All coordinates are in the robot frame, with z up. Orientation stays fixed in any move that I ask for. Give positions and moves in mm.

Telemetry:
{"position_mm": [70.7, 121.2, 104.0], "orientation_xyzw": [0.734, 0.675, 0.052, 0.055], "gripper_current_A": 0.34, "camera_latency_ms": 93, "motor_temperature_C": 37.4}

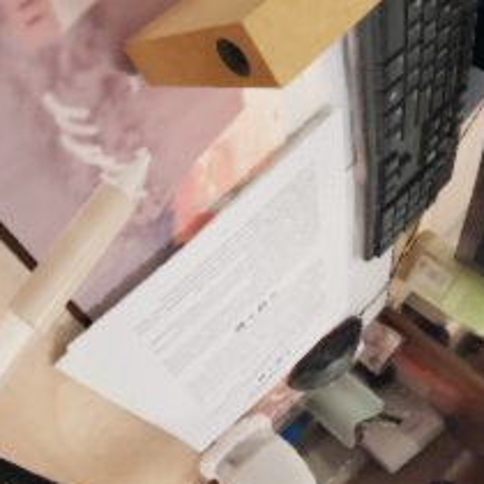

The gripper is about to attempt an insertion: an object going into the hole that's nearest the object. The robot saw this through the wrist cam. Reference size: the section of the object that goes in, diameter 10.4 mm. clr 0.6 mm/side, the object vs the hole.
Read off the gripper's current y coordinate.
121.2 mm
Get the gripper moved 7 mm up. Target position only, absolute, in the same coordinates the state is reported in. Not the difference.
[70.7, 121.2, 111.0]
